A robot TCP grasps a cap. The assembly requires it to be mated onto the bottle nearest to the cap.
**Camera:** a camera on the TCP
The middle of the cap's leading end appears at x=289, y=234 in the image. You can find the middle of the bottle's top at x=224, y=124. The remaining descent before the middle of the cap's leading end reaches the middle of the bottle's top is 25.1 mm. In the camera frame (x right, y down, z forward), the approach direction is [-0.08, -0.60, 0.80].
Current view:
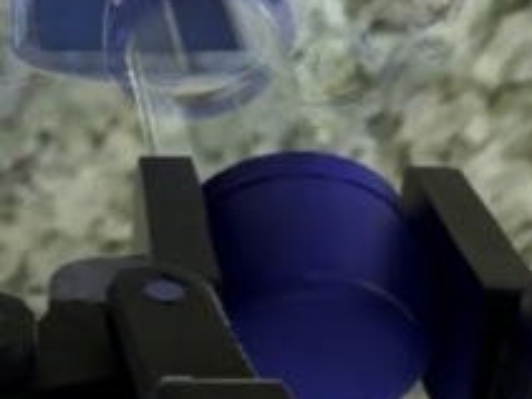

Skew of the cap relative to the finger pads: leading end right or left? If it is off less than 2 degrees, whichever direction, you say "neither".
neither
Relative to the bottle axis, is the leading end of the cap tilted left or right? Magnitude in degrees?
Right, 7 degrees
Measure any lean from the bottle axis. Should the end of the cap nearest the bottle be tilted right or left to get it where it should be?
left
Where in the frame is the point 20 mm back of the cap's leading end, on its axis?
x=307, y=352
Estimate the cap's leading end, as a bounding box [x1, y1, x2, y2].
[175, 151, 406, 308]
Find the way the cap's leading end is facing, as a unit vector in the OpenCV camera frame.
[0.05, -0.63, 0.77]
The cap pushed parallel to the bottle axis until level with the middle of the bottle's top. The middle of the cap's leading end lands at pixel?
x=250, y=119
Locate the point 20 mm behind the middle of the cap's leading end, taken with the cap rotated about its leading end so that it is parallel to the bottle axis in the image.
x=327, y=348
